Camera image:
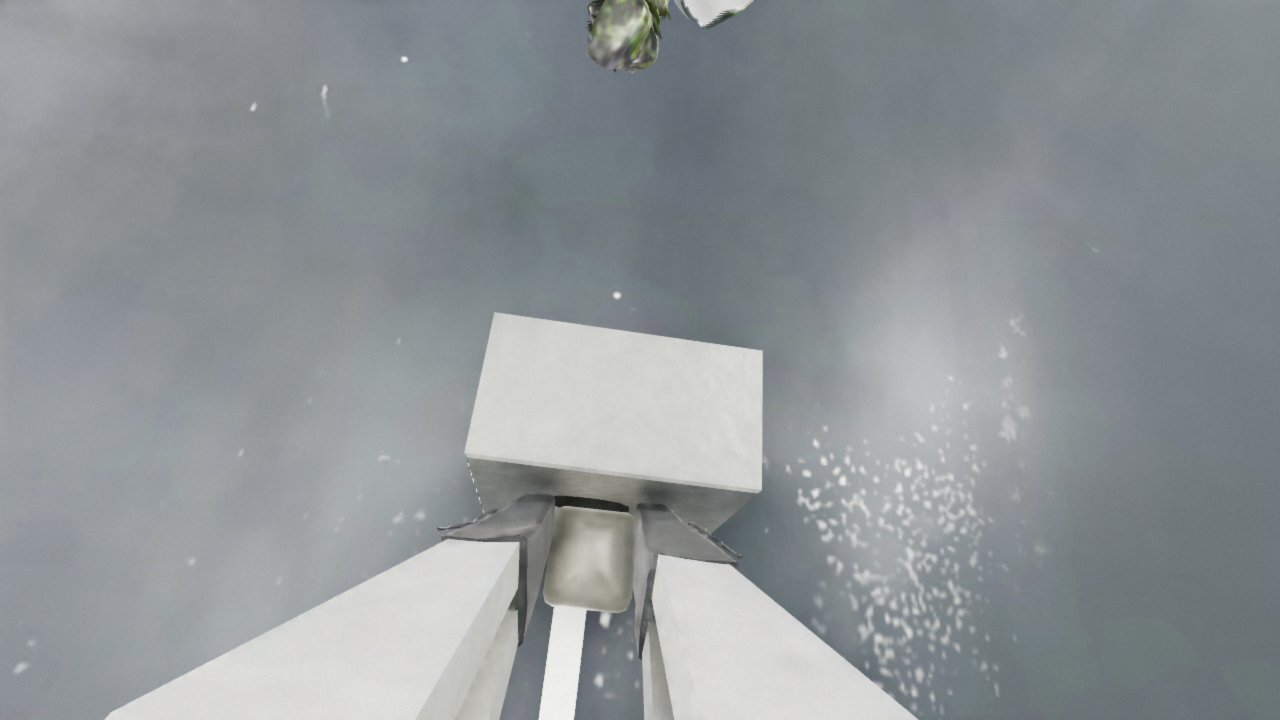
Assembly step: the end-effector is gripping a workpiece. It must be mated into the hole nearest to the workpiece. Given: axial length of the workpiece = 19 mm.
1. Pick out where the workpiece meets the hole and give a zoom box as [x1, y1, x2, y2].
[490, 450, 670, 630]
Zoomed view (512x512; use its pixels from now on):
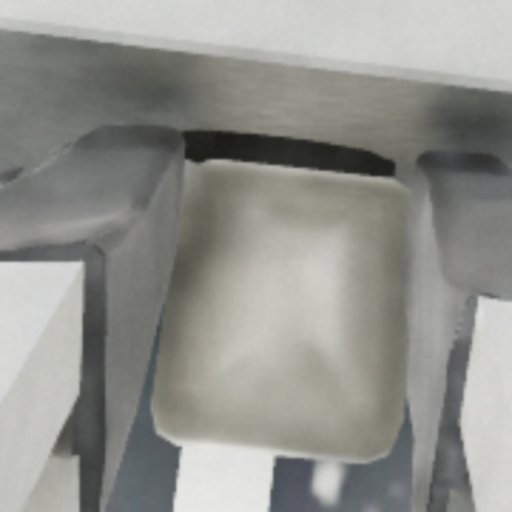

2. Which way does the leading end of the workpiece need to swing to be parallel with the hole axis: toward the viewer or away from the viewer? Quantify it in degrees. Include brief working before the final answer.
Leading end at (300, 177)
10 mm back along its center line: (286, 313)
If it were straight, that would be at (284, 316)
The difference has a component of 2.5 px toward the viewer
At about 2.39 px/mm, that's 2.5 / 2.39 = 1.0 mm
Its back end leans asin(1.0 / 10) = 6° that way, so its leading end points away from the viewer
Answer: 6 degrees toward

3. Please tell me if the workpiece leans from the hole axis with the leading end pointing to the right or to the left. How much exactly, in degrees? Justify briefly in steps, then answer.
Leading end at (300, 177)
10 mm back along its center line: (286, 313)
If it were straight, that would be at (284, 316)
The difference has a component of 1.8 px to the right
At about 14.08 px/mm, that's 1.8 / 14.08 = 0.1 mm
Its back end leans asin(0.1 / 10) = 1° that way, so its leading end points to the left
Answer: 1 degree left

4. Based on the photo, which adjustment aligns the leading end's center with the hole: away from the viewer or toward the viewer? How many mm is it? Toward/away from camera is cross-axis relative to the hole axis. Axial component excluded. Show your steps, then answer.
Leading end at (300, 177), hole at (277, 157)
Gap along the axis ≈ 1.4 mm
Pushed straight in, it lands at (303, 159)
Its miss has a component of 0.8 px toward the viewer
Scale that way ≈ 3.29 px/mm
Offset = 0.8 / 3.29 = 0.2 mm
Answer: 0.2 mm away
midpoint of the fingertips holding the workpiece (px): (295, 237)
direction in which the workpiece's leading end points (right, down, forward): [0.06, -0.84, 0.54]
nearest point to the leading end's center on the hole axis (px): (275, 175)
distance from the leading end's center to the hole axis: 1.9 mm
